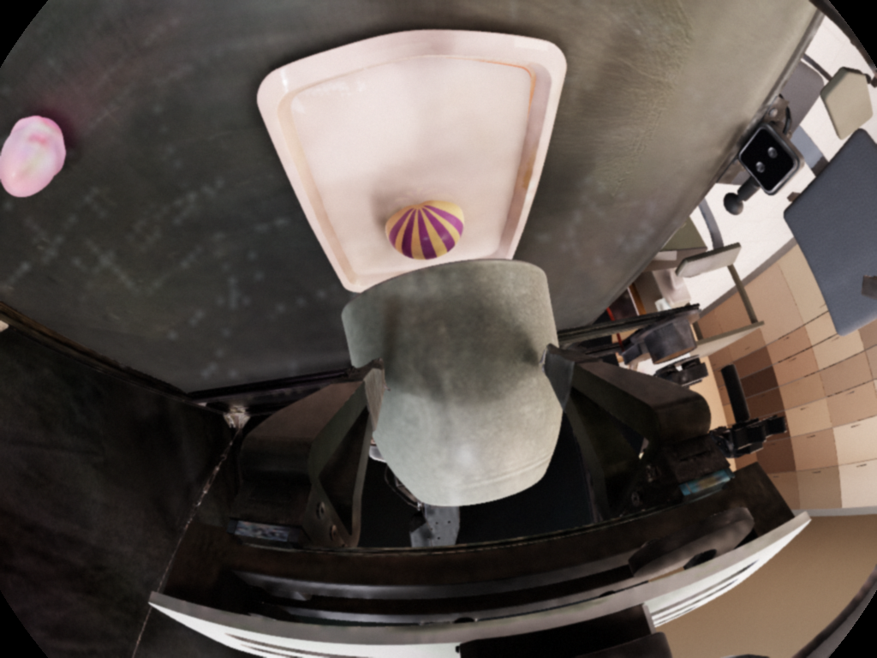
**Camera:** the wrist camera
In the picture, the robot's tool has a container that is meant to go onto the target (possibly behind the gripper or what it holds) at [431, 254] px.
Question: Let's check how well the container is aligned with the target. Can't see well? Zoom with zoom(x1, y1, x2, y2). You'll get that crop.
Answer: zoom(310, 170, 600, 460)
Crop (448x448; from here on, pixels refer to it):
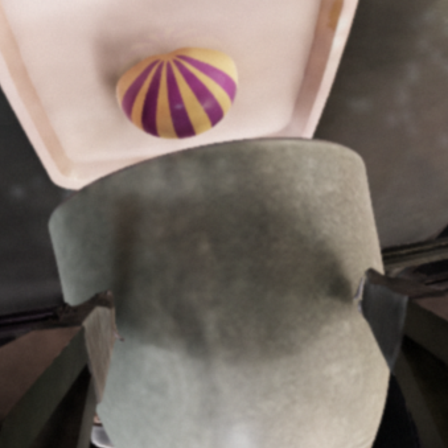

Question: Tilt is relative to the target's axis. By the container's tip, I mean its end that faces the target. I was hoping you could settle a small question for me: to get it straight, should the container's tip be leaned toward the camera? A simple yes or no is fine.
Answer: No

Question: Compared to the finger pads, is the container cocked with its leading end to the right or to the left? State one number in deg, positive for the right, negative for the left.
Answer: -7.0

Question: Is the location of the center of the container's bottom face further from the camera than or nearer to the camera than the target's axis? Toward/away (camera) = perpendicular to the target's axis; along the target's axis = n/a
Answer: nearer

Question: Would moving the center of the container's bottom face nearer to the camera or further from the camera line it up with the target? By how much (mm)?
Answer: further, 8.9 mm
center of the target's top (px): [186, 130]
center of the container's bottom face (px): [209, 202]
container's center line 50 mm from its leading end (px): [234, 328]
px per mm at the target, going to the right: 2.3
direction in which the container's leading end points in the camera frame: [-0.18, -0.96, 0.21]
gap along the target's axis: 41.0 mm
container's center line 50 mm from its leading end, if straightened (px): [234, 325]
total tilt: 9.2°
